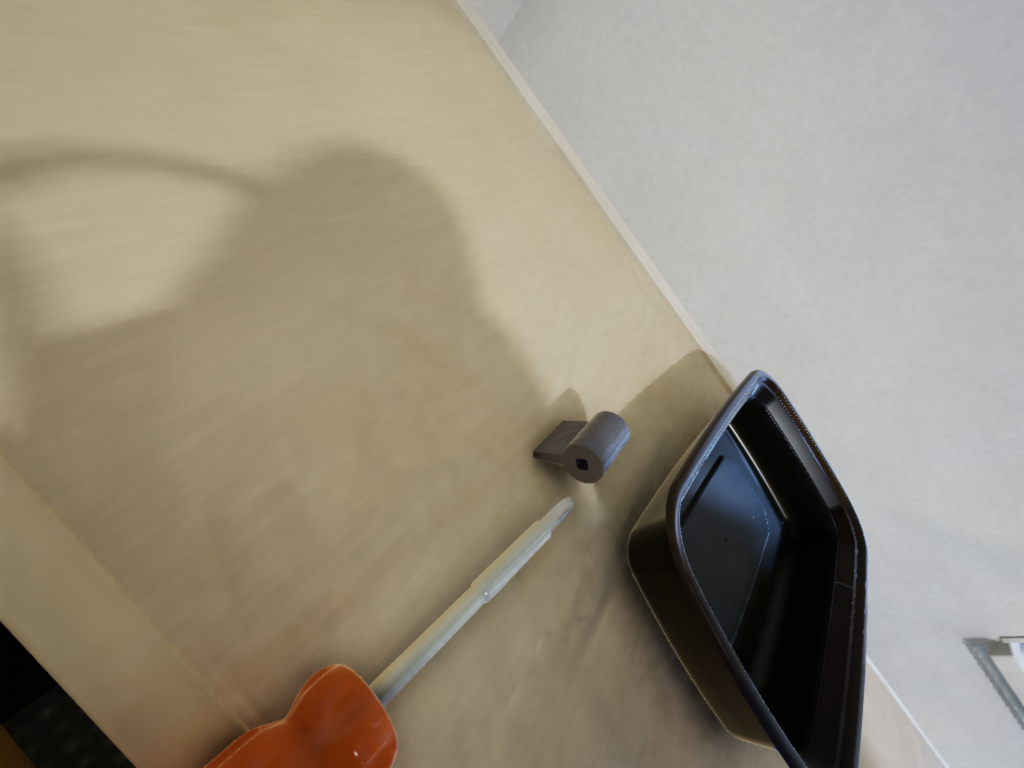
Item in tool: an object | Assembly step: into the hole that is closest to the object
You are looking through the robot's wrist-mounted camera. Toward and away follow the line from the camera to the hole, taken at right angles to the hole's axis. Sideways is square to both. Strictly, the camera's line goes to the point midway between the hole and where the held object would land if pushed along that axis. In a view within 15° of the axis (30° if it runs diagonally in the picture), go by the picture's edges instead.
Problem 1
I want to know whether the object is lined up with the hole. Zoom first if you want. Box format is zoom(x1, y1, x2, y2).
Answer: zoom(500, 440, 640, 580)
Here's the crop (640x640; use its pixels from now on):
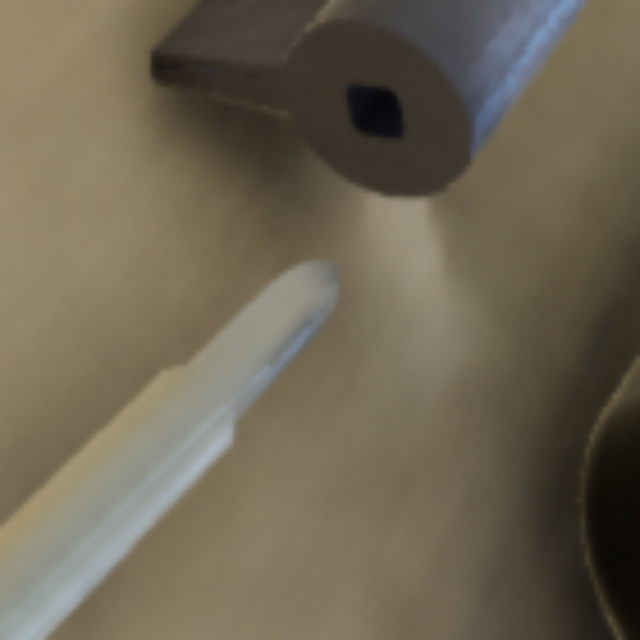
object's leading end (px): [335, 268]
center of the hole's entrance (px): [375, 111]
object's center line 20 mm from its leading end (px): [208, 395]
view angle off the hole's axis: 44 deg
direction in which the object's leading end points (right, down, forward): [0.62, -0.35, 0.71]

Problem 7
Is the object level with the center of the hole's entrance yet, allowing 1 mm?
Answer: no
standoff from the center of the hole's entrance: 18.3 mm
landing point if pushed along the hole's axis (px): [420, 153]
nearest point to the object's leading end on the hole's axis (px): [286, 222]

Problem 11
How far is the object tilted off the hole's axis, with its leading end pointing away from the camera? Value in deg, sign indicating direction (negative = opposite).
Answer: 1

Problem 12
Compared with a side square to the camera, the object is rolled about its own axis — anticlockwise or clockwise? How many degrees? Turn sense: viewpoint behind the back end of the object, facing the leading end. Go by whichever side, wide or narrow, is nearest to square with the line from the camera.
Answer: Can't tell exactly from this view: somewhere between 20 deg anticlockwise and 48 deg anticlockwise. A closer look or another angle would help.

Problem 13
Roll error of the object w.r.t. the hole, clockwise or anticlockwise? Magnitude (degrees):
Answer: Hard to tell from this view: probably between 39 deg clockwise and 10 deg clockwise. A closer look or another angle would help.

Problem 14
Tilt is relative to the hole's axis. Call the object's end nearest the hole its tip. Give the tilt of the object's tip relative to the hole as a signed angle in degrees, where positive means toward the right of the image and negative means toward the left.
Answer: +6°

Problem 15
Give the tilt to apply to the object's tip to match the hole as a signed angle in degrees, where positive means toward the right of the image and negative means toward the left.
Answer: -6°

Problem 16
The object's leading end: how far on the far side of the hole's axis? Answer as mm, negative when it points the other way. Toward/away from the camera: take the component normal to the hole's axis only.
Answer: 0.6

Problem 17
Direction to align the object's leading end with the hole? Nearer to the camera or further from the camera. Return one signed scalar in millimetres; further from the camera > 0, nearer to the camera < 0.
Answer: -0.6
